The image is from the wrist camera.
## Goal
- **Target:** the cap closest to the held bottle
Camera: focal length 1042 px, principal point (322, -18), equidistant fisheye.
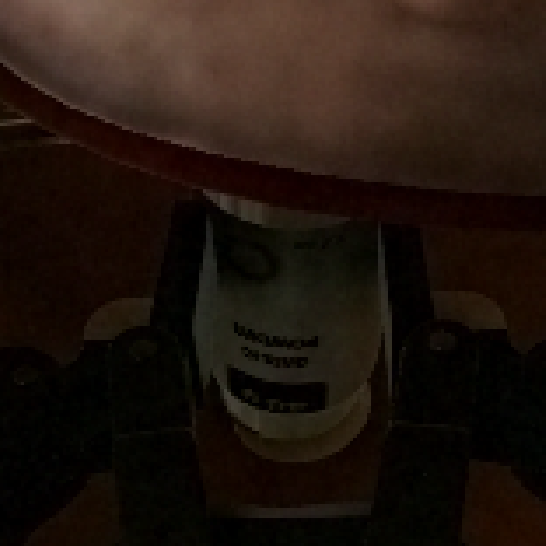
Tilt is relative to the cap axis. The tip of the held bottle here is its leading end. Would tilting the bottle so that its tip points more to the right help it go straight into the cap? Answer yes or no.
yes
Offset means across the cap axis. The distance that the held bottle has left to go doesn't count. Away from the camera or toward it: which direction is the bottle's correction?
Away from the camera.
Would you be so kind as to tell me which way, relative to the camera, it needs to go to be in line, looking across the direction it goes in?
Away from the camera
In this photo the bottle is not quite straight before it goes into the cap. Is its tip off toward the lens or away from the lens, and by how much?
Away from the lens, 11°
